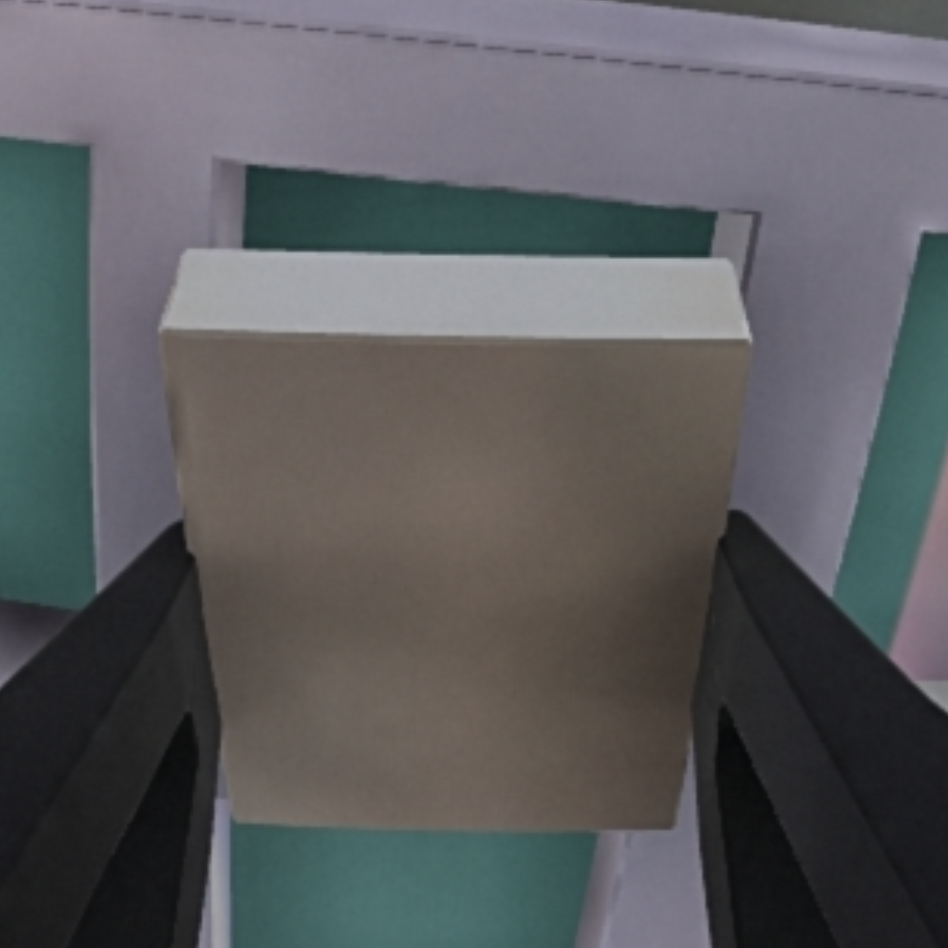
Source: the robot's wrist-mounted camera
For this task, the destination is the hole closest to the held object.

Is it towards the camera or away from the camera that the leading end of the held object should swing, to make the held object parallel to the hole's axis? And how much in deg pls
Away, 9°
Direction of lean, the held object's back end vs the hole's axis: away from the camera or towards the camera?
Away
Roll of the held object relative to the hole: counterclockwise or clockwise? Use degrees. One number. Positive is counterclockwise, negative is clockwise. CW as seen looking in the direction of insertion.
+5
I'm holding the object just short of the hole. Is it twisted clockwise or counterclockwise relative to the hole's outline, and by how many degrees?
Counterclockwise, 5 degrees.
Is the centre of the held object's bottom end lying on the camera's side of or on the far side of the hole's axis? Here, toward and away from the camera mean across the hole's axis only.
Camera's side
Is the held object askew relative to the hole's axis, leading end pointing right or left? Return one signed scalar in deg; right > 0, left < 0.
-1
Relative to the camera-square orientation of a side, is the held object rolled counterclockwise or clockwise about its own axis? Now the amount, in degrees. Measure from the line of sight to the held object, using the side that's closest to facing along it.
Counterclockwise, 1°
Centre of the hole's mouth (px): (452, 503)
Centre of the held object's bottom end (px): (455, 534)
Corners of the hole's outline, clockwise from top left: (216, 157), (757, 213), (645, 766), (205, 726)
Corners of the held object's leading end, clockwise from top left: (182, 245), (733, 255), (666, 743), (245, 735)
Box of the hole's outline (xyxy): [205, 157, 757, 766]
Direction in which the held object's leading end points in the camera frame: [-0.02, -0.46, 0.89]
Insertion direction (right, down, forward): [-0.01, -0.32, 0.95]
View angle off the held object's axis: 44°
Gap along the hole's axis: 7.4 mm
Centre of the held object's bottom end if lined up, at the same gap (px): (449, 555)
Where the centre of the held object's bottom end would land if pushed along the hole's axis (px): (458, 483)
